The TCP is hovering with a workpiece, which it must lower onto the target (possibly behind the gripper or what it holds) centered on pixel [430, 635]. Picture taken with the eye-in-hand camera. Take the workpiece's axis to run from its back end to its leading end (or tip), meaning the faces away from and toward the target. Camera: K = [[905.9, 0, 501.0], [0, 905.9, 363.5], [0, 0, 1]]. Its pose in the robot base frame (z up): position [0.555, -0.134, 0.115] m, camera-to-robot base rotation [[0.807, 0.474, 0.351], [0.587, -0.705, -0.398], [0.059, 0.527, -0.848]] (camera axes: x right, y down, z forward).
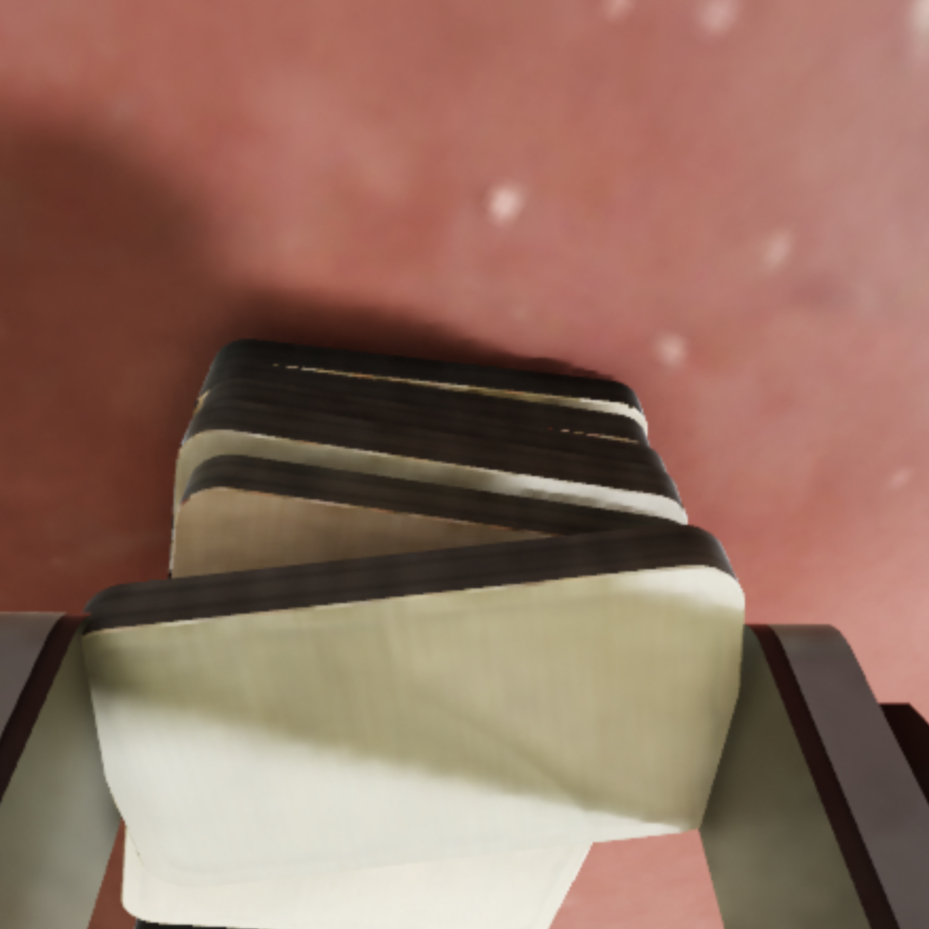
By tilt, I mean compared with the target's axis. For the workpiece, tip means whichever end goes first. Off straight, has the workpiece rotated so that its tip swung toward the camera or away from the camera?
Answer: Away from the camera

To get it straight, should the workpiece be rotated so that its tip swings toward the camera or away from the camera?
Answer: Toward the camera

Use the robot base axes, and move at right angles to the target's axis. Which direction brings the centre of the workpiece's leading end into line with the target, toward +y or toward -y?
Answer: -y

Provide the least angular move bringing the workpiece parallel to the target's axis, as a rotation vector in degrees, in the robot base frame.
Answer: [3, 2, 0]

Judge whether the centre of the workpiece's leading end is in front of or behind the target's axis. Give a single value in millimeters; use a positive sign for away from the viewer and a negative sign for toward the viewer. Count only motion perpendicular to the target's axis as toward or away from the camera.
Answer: -6.7

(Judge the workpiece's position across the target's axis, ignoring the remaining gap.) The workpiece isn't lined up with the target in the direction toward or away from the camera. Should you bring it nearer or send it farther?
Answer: Farther

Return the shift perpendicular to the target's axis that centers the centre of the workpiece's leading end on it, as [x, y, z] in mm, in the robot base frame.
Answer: [4.1, -5.4, 0.0]

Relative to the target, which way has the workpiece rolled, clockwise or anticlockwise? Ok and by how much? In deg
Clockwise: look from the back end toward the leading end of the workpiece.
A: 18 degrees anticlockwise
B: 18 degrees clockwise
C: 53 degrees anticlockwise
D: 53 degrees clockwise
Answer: A

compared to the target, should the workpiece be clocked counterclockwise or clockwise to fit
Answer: clockwise
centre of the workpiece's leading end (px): (424, 691)
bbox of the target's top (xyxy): [158, 479, 722, 754]
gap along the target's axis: 11.7 mm
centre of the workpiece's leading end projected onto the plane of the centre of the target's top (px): (425, 583)
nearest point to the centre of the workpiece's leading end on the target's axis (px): (428, 745)
